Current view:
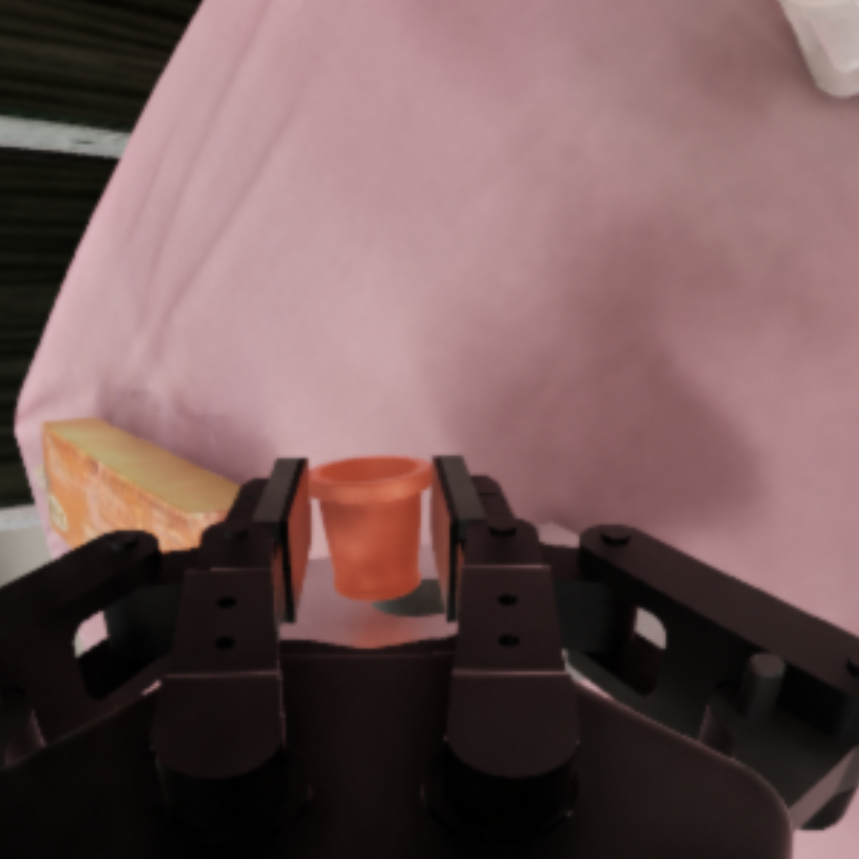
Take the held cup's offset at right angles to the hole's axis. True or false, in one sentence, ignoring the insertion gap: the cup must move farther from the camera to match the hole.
True, it must move farther from the camera.
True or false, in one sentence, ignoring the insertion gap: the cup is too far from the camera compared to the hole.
False, it is not too far from the camera.
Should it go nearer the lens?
No
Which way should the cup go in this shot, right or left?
It should go right.
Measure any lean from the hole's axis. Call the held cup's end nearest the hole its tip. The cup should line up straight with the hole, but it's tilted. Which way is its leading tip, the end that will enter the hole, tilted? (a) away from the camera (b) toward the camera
a
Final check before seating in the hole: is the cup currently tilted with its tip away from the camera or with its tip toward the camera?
It is tilted with its tip 3° away from the camera.
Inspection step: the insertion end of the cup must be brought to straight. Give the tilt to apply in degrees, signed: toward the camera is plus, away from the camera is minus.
3°
